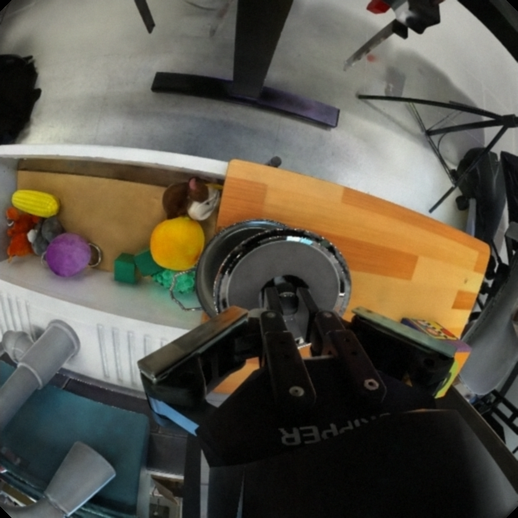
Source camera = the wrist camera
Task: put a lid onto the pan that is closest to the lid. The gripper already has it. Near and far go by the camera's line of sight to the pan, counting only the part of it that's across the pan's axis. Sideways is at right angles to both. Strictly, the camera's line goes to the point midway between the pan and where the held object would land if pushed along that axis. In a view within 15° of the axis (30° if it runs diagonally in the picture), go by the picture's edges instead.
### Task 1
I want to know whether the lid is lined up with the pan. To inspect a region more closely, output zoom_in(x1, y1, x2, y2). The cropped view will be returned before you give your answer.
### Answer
zoom_in(140, 80, 430, 370)
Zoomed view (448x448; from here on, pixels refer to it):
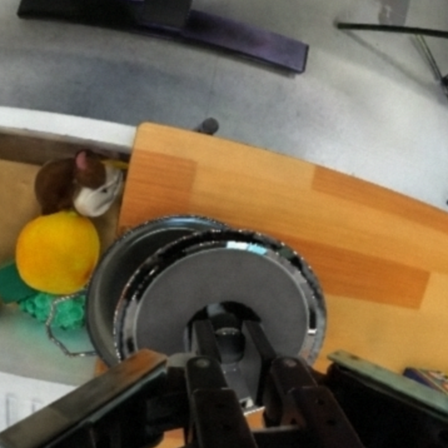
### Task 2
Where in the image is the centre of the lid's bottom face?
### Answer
(223,334)
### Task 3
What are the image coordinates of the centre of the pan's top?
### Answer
(183,313)
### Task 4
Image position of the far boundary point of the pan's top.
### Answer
(218,388)
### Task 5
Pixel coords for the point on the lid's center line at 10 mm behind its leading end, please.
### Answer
(226,345)
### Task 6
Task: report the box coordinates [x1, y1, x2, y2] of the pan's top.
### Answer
[83, 215, 276, 397]
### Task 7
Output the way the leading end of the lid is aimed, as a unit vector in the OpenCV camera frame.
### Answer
[-0.05, -0.34, 0.94]
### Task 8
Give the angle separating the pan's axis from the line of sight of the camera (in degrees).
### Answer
22
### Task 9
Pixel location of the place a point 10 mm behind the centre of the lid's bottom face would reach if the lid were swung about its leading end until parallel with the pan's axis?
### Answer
(228,343)
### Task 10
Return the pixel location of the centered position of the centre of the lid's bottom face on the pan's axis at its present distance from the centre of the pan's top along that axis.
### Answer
(189,332)
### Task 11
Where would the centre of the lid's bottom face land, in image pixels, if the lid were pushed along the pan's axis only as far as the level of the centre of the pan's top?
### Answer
(213,316)
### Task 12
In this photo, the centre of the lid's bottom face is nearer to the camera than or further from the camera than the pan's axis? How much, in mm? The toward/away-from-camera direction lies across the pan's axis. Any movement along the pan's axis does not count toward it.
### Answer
8.1 mm further
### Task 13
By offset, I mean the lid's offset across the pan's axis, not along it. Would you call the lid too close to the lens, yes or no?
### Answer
No
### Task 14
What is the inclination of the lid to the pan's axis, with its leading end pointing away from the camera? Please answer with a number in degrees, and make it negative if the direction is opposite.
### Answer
-2
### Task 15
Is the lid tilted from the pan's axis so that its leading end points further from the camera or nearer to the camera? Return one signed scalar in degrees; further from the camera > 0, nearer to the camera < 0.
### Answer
-2
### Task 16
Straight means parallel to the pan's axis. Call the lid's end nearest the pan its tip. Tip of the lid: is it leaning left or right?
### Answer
Right.
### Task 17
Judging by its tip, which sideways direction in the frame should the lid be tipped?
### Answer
Left
